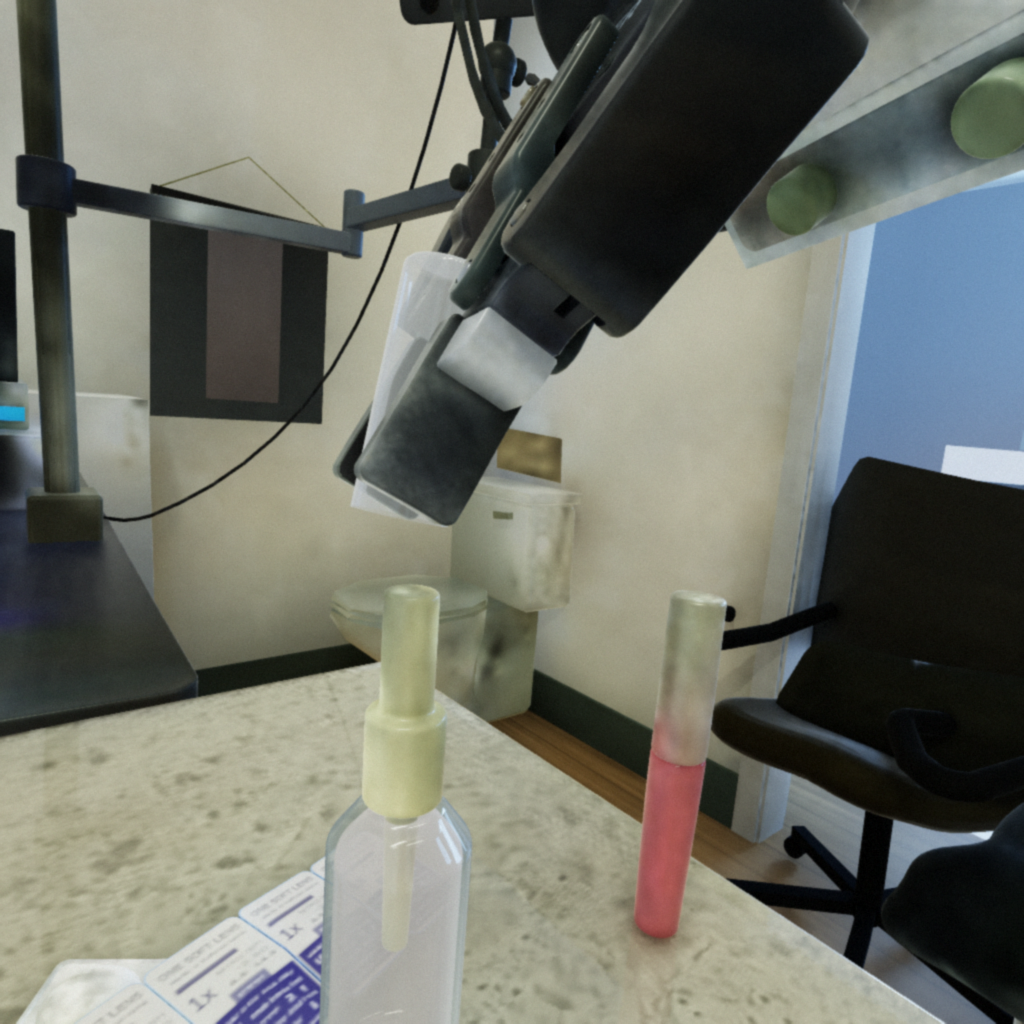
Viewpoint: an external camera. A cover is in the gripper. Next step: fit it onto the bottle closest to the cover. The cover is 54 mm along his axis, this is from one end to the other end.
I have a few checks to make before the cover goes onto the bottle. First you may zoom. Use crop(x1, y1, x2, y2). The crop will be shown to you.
crop(320, 460, 490, 630)
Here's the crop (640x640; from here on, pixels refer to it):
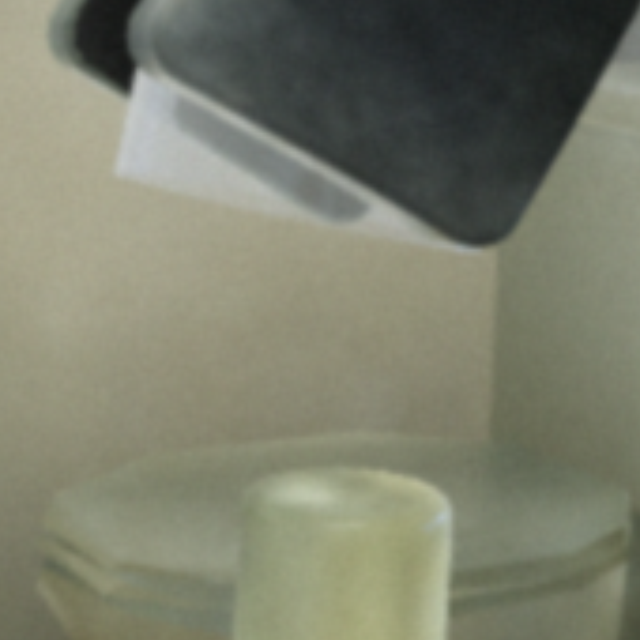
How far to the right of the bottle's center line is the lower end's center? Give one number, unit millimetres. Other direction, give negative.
-3.6
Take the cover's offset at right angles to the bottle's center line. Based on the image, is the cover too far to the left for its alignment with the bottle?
Yes
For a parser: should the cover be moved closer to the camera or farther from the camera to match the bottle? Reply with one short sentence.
It should be moved closer to the camera.
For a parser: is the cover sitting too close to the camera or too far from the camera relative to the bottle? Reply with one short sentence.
It is too far from the camera.
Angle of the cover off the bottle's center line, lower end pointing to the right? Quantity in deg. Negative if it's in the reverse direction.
-9
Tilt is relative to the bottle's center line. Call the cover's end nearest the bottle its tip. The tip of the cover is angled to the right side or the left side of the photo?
It is angled to the left side.
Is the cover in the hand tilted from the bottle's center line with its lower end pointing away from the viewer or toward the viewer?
toward
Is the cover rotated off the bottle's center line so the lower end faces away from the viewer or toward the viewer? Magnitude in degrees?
7 degrees toward
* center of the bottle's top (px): (347, 491)
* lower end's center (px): (299, 212)
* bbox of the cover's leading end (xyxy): [114, 171, 480, 253]
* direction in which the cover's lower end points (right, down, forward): [-0.22, 0.98, 0.01]
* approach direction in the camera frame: [-0.08, 0.99, 0.15]
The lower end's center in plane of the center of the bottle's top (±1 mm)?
no
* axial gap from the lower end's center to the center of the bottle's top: 15.5 mm
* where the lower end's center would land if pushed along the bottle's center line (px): (284, 475)
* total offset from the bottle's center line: 4.6 mm
